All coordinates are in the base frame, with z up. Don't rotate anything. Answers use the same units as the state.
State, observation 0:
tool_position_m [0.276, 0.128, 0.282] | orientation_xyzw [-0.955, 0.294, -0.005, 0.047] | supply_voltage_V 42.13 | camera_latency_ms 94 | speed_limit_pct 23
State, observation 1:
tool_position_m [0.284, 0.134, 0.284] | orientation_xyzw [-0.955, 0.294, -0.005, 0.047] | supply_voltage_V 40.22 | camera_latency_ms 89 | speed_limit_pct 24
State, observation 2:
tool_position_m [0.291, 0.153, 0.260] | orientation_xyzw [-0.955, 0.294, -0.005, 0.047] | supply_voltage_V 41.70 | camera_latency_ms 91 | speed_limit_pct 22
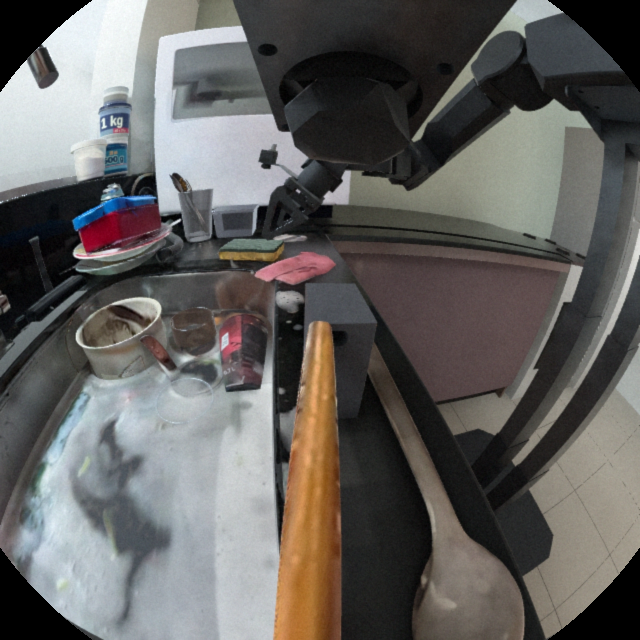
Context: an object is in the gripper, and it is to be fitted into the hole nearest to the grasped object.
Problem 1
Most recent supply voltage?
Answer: 41.70 V
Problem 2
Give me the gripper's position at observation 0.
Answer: [0.276, 0.128, 0.282]
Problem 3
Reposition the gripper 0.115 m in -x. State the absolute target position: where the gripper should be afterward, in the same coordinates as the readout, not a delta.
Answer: [0.176, 0.153, 0.260]
